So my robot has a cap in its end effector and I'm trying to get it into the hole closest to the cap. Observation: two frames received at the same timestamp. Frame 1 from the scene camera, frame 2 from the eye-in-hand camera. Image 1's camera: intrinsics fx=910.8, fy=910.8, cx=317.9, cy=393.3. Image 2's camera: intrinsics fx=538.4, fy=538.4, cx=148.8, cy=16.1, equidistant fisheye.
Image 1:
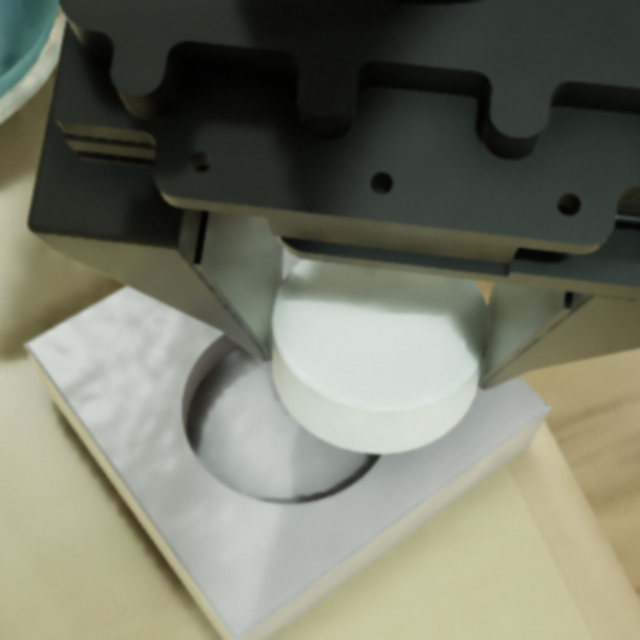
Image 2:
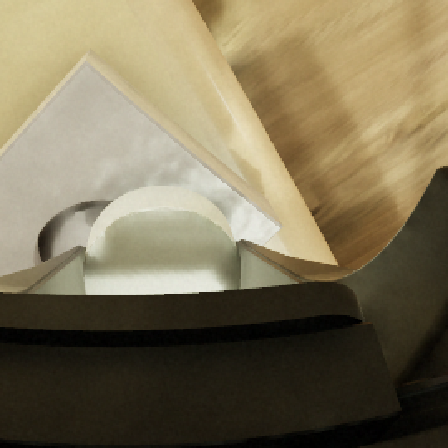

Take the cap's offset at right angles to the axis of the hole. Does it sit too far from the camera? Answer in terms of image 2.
No.
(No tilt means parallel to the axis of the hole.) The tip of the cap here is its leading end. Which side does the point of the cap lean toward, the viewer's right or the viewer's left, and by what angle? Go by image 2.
The viewer's right, 2°
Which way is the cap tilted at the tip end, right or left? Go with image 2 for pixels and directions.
Right
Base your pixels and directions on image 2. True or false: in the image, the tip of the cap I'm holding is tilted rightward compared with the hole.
True
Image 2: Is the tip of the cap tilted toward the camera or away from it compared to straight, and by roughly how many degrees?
Away from the camera, 5°
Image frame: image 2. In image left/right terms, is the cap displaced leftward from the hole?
No
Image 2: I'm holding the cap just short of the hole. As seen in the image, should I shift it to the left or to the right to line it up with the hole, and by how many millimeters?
To the left, 17.3 mm
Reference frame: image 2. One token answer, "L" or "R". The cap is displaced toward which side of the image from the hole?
R
